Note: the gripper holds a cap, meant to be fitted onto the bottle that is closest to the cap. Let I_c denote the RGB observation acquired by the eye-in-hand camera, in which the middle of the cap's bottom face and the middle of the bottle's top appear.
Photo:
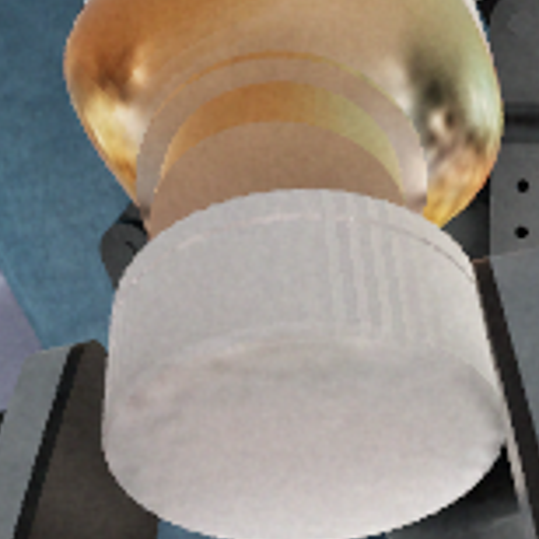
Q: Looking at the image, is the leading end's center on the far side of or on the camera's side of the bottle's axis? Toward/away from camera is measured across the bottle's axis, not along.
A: Camera's side
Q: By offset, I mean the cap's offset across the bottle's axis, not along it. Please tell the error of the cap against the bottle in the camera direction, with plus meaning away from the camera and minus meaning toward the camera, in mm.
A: -2 mm
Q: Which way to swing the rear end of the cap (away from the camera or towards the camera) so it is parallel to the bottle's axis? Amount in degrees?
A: Towards, 11 degrees
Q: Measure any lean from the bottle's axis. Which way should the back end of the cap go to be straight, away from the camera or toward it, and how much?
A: Toward the camera, 11 degrees.
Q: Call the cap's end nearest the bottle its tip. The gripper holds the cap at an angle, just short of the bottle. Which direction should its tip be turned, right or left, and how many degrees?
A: Right, 4 degrees
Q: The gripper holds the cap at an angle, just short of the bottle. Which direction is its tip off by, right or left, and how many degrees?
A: Left, 4 degrees
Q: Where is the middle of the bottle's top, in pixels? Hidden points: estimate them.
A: [276, 238]
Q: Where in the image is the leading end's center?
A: [297, 322]
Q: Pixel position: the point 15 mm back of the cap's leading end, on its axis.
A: [305, 444]
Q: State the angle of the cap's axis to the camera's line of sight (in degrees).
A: 51 degrees
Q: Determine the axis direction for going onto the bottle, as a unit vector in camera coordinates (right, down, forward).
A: [-0.04, -0.66, 0.75]
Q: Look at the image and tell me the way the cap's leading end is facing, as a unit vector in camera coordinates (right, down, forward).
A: [-0.09, -0.80, 0.60]
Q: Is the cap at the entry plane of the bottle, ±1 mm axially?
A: No
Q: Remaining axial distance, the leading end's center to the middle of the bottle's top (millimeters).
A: 19 mm
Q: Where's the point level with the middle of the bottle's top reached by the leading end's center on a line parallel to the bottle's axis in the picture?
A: [299, 222]
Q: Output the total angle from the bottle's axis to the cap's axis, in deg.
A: 12 degrees
